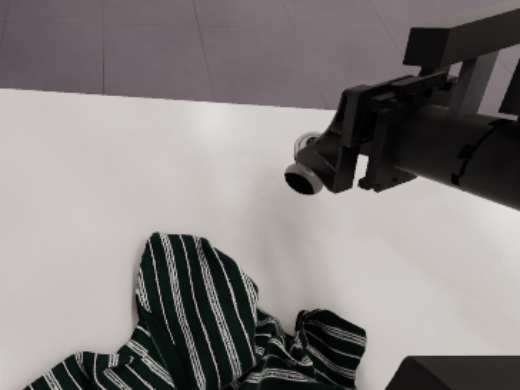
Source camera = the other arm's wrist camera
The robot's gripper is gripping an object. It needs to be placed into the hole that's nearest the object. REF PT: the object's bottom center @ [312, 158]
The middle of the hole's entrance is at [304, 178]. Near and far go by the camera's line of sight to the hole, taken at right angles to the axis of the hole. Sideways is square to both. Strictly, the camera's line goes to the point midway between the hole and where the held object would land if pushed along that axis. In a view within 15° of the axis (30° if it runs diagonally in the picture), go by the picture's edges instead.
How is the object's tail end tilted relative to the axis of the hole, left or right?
Right
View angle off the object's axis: 43°
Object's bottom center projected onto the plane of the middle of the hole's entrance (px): [292, 180]
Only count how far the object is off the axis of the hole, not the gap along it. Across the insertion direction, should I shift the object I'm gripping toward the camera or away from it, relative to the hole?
I should shift it away from the camera.
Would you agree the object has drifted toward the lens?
Yes
